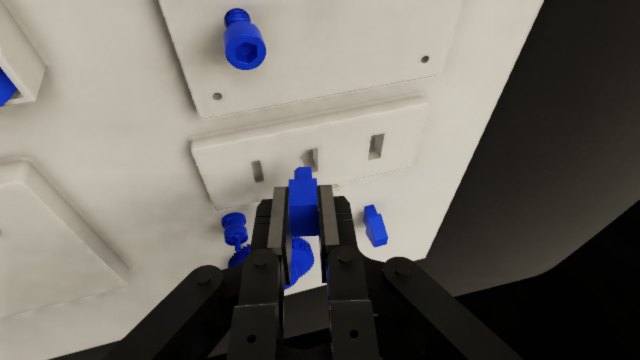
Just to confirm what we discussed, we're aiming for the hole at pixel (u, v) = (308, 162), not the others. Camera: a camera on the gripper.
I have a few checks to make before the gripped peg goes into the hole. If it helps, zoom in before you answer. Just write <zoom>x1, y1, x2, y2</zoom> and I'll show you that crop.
<zoom>230, 110, 400, 280</zoom>
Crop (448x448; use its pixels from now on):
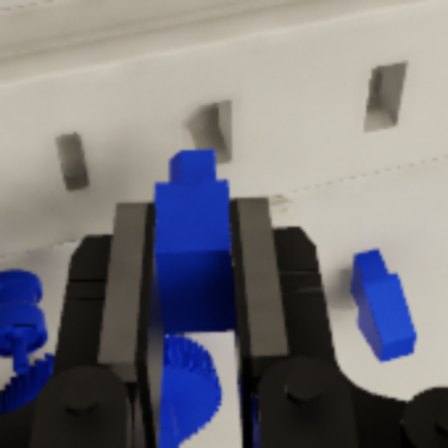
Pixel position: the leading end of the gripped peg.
[194, 183]
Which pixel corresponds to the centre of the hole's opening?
[207, 137]
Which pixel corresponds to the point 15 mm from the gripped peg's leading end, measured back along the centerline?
[195, 245]
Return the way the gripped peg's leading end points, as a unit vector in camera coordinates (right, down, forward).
[-0.04, -0.70, 0.71]
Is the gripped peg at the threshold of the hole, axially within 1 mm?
No
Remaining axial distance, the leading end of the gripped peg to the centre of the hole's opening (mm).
17.0 mm
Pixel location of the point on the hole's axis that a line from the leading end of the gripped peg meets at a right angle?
[229, 203]
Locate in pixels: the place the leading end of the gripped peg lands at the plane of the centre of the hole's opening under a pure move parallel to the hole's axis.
[172, 116]
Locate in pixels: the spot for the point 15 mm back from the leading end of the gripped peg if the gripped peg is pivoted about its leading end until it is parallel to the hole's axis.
[215, 249]
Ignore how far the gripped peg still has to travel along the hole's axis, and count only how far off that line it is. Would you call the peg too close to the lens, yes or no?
Yes
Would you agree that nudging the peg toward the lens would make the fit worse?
Yes
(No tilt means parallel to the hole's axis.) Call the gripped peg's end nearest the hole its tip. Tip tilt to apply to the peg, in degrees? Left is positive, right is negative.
+12°
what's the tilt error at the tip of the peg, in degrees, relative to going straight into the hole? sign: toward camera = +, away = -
-9°
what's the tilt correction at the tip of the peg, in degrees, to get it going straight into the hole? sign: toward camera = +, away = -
+9°
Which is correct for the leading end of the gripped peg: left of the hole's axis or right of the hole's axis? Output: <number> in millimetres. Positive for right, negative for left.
-5.1
